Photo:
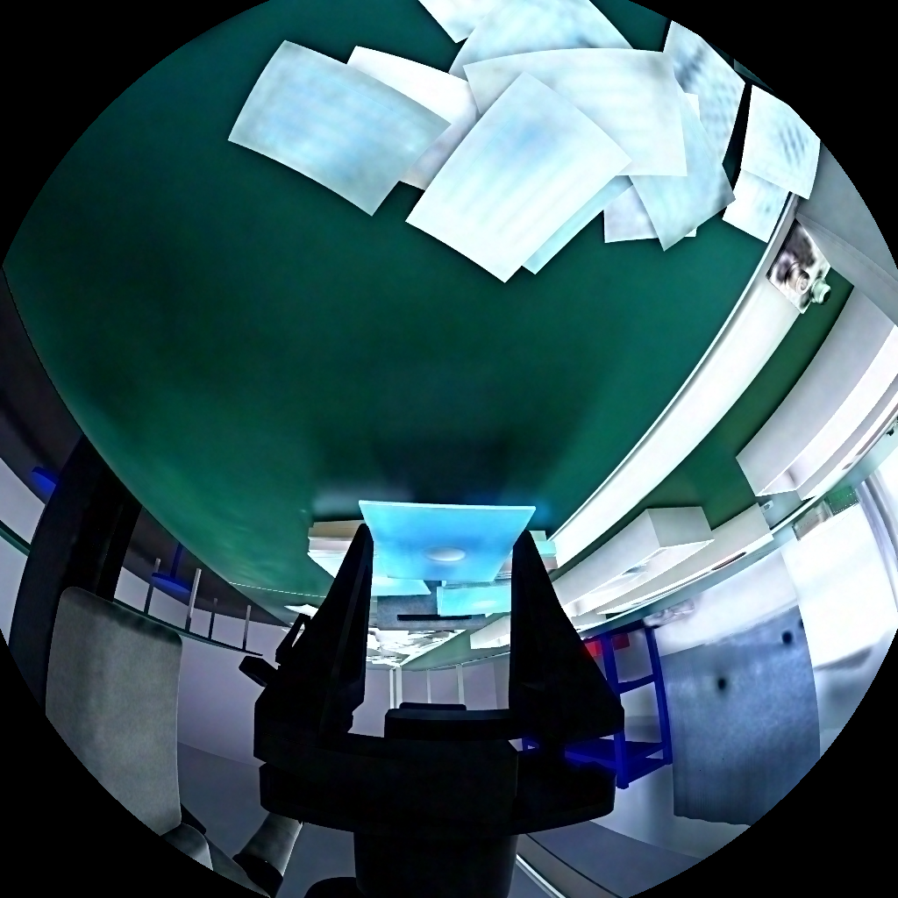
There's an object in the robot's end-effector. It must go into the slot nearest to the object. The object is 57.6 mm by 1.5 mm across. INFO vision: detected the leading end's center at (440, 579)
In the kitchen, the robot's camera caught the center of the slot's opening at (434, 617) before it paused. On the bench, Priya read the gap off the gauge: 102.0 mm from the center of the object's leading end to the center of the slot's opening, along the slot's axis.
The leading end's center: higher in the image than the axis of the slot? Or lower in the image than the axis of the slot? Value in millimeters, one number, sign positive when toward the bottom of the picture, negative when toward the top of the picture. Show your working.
Leading end at (440, 579), slot at (434, 617)
Gap along the axis ≈ 102.0 mm
Pushed straight in, it lands at (432, 613)
Its miss has a component of 3.7 px toward the top of the picture
Scale that way ≈ 1.15 px/mm
Offset = 3.7 / 1.15 = 3.2 mm
Answer: -3.2

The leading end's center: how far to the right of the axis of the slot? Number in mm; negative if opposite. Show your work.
Leading end at (440, 579), slot at (434, 617)
Gap along the axis ≈ 102.0 mm
Pushed straight in, it lands at (432, 613)
Its miss has a component of 1.8 px to the left
Scale that way ≈ 1.22 px/mm
Offset = 1.8 / 1.22 = 1.5 mm
Answer: -1.5

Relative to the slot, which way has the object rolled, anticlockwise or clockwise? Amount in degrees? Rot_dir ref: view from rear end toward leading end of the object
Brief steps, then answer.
Across its leading end, its midline runs from (387, 576) to (492, 580)
Matched to the slot, that would run from (387, 580) to (492, 577)
So it's rolled about 4° clockwise
Answer: 4° clockwise

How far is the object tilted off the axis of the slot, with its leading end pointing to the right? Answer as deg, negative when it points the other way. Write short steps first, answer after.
Leading end at (440, 579)
50 mm back along its center line: (443, 547)
If it were straight, that would be at (447, 545)
The difference has a component of 4.2 px to the left
At about 2.42 px/mm, that's 4.2 / 2.42 = 1.7 mm
Its rear end leans asin(1.7 / 50) = 2° that way, so its leading end points to the right
Answer: 2

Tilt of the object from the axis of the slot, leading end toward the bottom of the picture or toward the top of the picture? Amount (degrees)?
1° up

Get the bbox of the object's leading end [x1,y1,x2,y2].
[387, 576, 492, 581]

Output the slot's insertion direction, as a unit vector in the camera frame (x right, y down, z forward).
[-0.09, 0.63, 0.77]

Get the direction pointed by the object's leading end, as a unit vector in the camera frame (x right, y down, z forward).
[-0.05, 0.62, 0.79]
